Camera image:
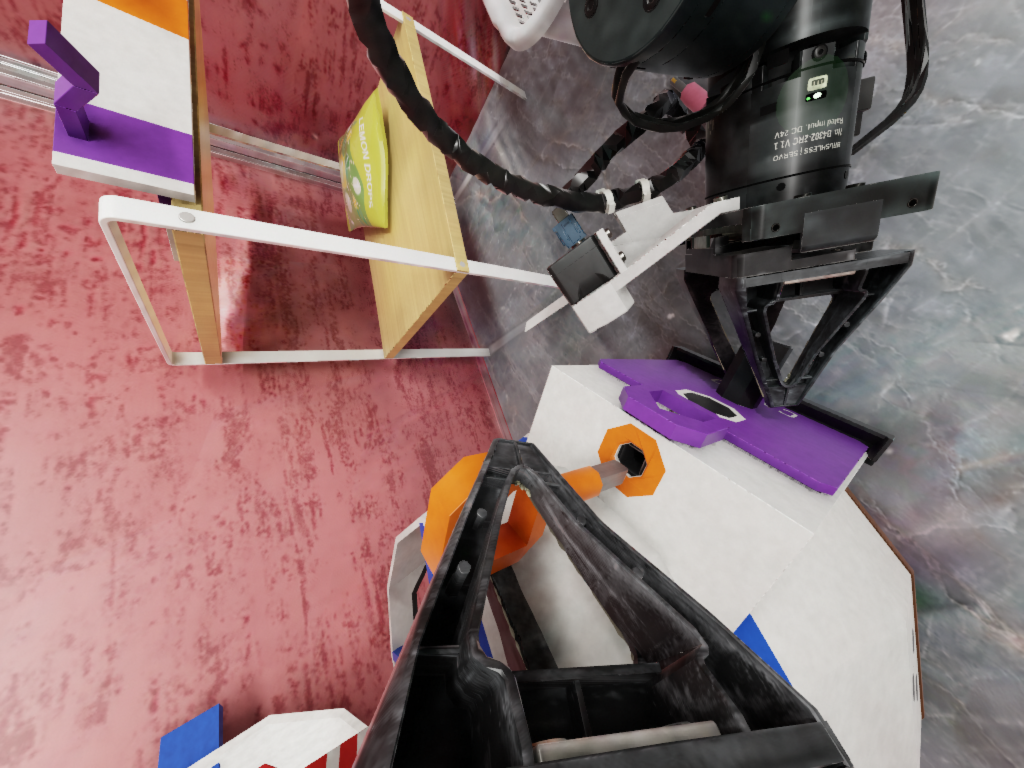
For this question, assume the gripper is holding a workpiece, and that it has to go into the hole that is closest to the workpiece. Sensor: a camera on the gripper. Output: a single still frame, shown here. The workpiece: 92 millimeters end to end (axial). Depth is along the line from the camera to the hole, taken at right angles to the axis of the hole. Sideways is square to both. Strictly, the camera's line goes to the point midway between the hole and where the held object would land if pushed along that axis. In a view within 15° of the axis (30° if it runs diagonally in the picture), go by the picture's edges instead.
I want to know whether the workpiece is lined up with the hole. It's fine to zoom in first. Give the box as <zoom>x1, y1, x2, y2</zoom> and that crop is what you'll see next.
<zoom>570, 410, 670, 510</zoom>
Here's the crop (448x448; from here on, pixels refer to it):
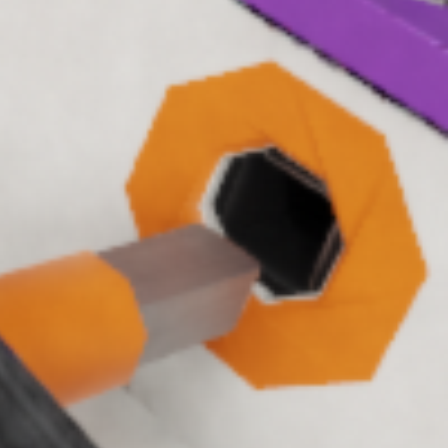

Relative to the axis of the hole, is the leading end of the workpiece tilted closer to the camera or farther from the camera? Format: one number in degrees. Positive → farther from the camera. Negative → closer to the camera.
-1

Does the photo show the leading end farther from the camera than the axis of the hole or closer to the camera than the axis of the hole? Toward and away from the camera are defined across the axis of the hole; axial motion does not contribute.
Farther

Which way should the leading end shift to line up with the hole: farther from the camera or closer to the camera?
Closer

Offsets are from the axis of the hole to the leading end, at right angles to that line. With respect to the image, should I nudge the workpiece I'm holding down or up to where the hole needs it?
up

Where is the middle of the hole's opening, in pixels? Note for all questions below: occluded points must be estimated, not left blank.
[263, 226]

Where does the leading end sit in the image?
[231, 270]

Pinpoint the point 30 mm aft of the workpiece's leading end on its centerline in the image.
[33, 338]

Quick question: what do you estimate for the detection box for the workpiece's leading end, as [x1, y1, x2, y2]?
[193, 223, 270, 318]

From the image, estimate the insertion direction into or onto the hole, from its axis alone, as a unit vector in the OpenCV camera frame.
[0.78, -0.04, 0.63]

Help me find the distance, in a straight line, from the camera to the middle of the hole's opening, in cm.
17.0 cm

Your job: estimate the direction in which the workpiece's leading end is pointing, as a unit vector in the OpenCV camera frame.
[0.79, -0.05, 0.62]

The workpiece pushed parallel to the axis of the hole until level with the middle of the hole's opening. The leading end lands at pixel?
[256, 261]

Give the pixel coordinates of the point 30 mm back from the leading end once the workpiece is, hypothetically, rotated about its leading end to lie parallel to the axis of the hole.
[37, 339]
